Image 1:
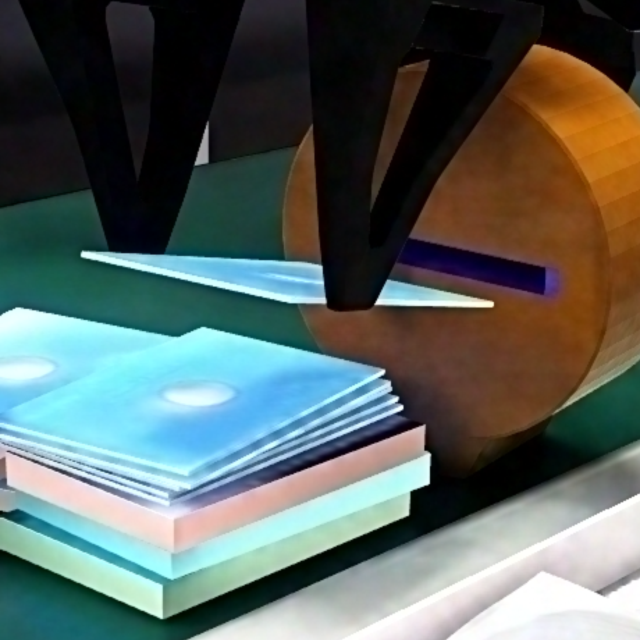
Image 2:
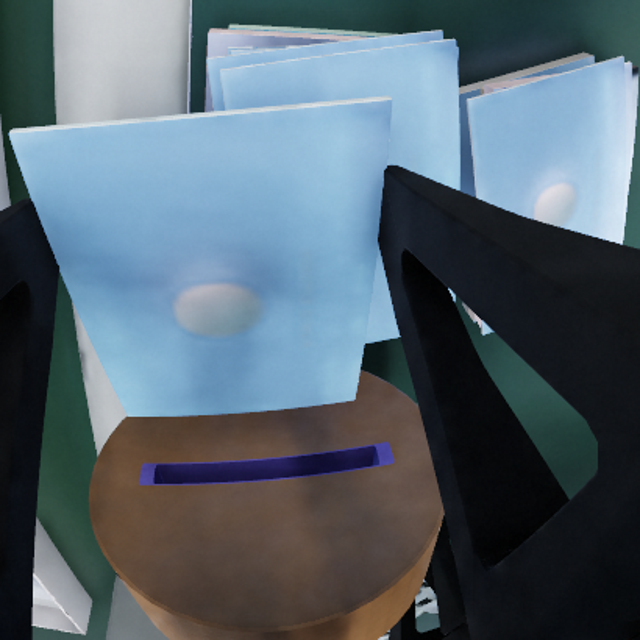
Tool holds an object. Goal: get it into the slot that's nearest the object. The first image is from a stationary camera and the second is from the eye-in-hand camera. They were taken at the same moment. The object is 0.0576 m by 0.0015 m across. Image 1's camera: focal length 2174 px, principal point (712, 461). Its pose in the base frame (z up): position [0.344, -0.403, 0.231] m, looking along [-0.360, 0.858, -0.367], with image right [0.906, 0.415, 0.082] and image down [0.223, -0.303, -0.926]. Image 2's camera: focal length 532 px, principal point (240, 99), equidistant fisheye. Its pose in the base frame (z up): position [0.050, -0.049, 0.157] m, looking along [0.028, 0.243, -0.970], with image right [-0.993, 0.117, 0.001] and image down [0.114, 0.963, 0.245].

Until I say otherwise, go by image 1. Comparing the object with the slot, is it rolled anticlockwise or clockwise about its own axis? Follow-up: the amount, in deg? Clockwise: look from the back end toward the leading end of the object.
anticlockwise, 1°
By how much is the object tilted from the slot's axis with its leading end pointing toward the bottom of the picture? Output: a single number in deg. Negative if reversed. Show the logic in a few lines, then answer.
Leading end at (397, 284)
50 mm back along its center line: (281, 280)
If it were straight, that would be at (283, 334)
The difference has a component of 50.5 px toward the top of the picture
At about 4.3 px/mm, that's 50.5 / 4.3 = 11.7 mm
Its back end leans asin(11.7 / 50) = 14° that way, so its leading end points toward the bottom of the picture
Answer: 14
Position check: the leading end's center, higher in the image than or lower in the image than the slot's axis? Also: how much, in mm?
lower, 1.8 mm
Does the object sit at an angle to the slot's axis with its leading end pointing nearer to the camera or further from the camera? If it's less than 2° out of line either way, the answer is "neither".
further
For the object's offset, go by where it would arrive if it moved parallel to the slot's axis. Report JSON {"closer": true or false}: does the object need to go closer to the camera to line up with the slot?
{"closer": false}
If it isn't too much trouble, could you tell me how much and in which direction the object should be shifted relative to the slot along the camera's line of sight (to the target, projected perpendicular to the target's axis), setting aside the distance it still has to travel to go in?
3.3 mm away from the camera
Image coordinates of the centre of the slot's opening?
(440, 258)
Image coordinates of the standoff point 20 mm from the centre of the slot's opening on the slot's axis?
(400, 275)
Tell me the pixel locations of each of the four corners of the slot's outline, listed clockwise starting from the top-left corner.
(340, 223), (546, 267), (544, 295), (339, 249)
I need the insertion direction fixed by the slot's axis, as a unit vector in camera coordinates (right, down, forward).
[0.42, -0.30, 0.86]
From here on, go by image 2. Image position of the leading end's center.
(240, 411)
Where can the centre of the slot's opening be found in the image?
(265, 469)
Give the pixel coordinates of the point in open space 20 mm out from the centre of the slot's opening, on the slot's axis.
(258, 426)
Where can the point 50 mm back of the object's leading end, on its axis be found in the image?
(219, 284)
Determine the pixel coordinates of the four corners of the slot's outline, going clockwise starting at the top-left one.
(155, 464), (375, 445), (380, 464), (152, 483)
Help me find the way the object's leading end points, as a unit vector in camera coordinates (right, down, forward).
[0.08, 0.87, 0.48]
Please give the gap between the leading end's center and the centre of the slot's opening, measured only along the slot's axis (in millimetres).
27.2 mm
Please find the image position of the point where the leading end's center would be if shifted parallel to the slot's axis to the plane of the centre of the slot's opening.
(252, 471)
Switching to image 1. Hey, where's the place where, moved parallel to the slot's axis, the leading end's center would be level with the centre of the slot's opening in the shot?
(452, 260)
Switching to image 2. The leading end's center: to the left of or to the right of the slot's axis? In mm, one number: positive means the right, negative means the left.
-3.8
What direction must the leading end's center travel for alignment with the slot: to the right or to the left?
right
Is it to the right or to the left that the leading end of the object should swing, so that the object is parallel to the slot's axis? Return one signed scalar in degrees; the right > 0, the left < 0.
1
